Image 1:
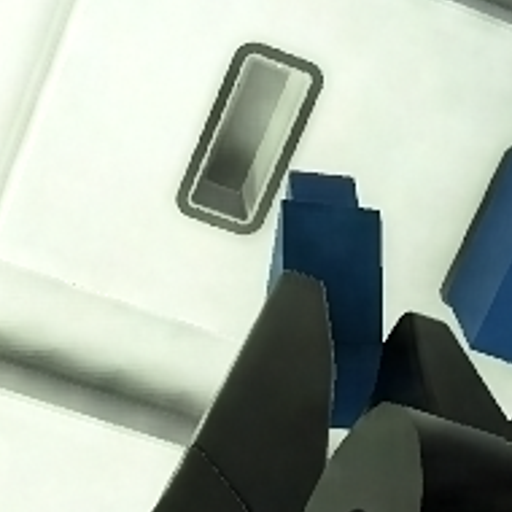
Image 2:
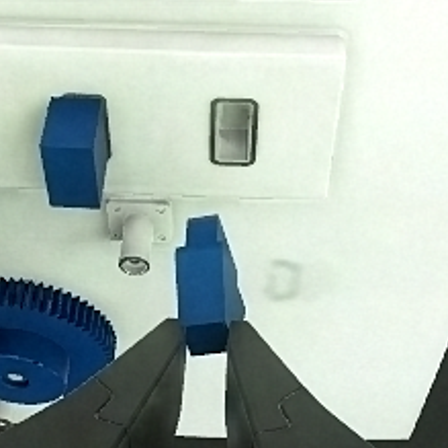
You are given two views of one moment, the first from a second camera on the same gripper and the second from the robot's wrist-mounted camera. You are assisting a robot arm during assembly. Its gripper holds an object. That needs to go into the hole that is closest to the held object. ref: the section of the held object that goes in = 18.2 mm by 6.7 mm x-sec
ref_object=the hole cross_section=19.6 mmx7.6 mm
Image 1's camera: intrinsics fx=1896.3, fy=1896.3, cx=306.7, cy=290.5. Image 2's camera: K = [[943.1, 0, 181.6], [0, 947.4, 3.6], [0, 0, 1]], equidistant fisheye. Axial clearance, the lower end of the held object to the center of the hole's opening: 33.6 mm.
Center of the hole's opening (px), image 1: (249, 140)
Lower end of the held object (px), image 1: (308, 250)
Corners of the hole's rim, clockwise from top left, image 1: (250, 55), (309, 77), (247, 222), (189, 202)
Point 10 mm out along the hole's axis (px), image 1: (256, 167)
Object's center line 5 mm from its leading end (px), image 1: (311, 274)
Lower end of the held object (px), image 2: (213, 246)
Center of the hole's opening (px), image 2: (233, 133)
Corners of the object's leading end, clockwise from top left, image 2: (187, 218), (218, 213), (237, 272), (208, 276)
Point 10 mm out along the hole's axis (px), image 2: (232, 164)
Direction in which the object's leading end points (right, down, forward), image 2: [0.06, -0.51, 0.86]
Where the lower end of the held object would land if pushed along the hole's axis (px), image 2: (218, 133)
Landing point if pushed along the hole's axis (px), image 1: (277, 149)

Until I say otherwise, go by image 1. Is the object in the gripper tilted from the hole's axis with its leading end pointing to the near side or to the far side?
Near side

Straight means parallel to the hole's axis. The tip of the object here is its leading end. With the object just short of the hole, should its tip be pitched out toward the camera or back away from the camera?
Back away from the camera

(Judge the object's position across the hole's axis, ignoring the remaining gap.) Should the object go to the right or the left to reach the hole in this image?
The left

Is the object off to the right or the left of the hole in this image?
The right

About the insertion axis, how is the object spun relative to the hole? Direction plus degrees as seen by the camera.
CCW 15°

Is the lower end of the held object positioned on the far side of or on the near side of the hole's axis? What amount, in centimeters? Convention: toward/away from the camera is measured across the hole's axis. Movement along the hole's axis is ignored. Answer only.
Far side, 0.20 cm

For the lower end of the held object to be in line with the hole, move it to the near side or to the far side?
Near side

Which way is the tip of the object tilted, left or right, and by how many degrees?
Right, 5 degrees

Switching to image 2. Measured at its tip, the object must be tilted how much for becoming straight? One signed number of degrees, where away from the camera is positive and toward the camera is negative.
-8°
